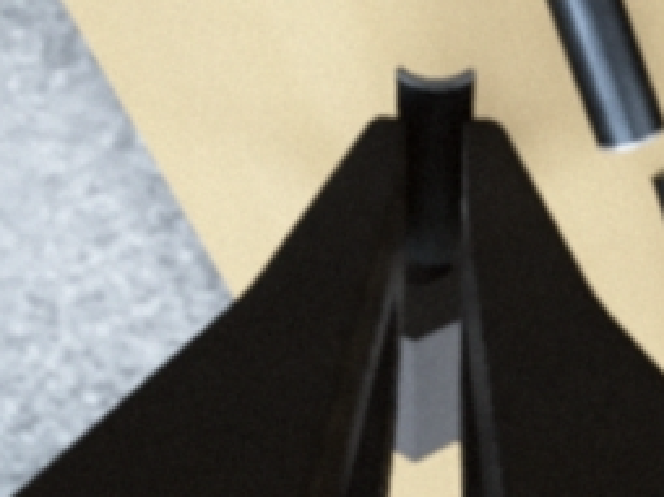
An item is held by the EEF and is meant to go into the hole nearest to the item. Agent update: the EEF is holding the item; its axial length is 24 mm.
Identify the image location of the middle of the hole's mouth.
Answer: [417, 272]

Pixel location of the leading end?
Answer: [434, 256]

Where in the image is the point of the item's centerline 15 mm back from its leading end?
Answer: [435, 148]

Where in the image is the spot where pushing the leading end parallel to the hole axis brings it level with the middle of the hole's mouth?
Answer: [434, 310]

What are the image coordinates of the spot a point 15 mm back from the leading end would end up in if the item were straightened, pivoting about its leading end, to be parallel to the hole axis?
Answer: [435, 147]

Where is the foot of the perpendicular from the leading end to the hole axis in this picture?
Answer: [417, 218]

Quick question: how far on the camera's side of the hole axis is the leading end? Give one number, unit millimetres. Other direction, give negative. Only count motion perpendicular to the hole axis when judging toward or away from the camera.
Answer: 4.5

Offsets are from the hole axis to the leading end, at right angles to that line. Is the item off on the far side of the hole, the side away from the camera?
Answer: No

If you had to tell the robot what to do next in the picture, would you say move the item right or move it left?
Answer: I'd say move it left.
